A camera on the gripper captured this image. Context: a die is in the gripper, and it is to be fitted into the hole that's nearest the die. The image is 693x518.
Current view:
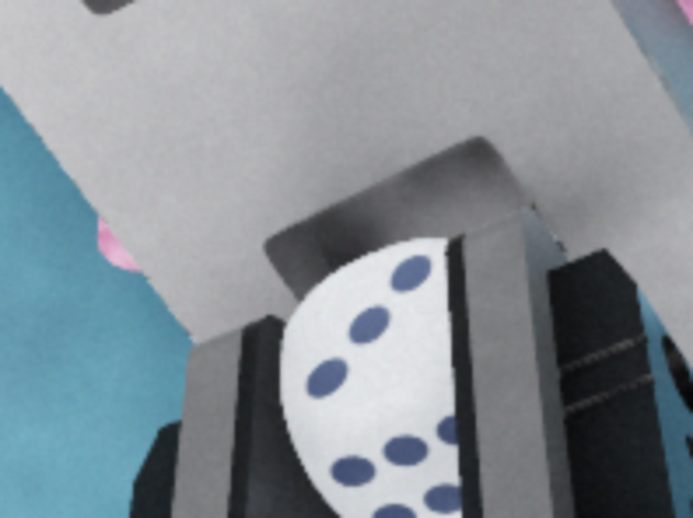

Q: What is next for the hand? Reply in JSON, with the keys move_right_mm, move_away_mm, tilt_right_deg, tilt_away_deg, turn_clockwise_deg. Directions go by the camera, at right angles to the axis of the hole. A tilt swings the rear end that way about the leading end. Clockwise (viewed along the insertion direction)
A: {"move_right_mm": 1.4, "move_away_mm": 2.7, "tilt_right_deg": -7, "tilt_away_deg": -10, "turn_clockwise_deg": -2}
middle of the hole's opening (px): [437, 286]
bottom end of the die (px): [418, 314]
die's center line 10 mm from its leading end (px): [423, 400]
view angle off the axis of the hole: 33°
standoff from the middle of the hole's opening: 9 mm
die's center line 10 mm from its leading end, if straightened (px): [410, 382]
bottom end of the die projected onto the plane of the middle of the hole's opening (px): [424, 259]
